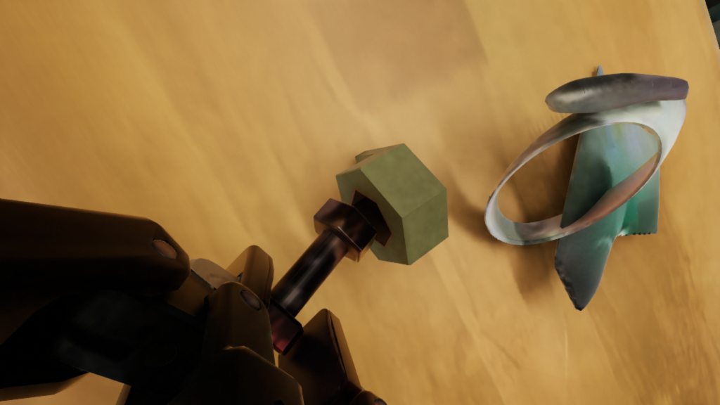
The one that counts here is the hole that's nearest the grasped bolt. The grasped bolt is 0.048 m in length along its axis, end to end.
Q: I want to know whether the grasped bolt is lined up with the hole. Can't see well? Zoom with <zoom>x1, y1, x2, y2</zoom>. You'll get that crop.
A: <zoom>220, 120, 450, 350</zoom>
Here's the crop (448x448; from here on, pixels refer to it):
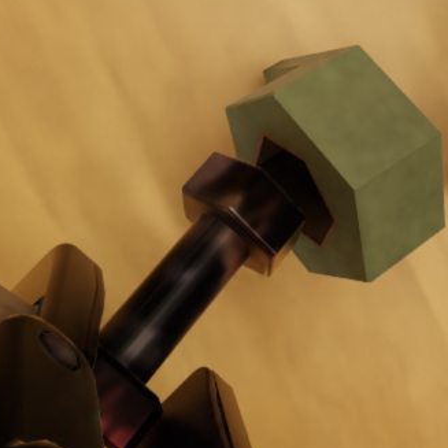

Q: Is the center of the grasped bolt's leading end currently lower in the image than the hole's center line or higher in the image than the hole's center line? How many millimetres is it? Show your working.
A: Leading end at (261, 192), hole at (292, 191)
Gap along the axis ≈ 7.0 mm
Pushed straight in, it lands at (291, 173)
Its miss has a component of 16.1 px toward the top of the picture
Scale that way ≈ 5.41 px/mm
Offset = 16.1 / 5.41 = 3.0 mm
=> 3.0 mm higher

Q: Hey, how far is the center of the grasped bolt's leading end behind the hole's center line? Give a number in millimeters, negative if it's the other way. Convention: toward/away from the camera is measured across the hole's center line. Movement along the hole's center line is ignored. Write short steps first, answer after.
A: Leading end at (261, 192), hole at (292, 191)
Gap along the axis ≈ 7.0 mm
Pushed straight in, it lands at (291, 173)
Its miss has a component of 8.5 px toward the viewer
Scale that way ≈ 2.22 px/mm
Offset = 8.5 / 2.22 = 3.8 mm
=> -3.8

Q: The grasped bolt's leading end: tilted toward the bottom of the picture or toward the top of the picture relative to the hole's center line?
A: up
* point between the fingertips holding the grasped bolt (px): (108, 360)
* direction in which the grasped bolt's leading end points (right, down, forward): [0.60, -0.70, 0.40]
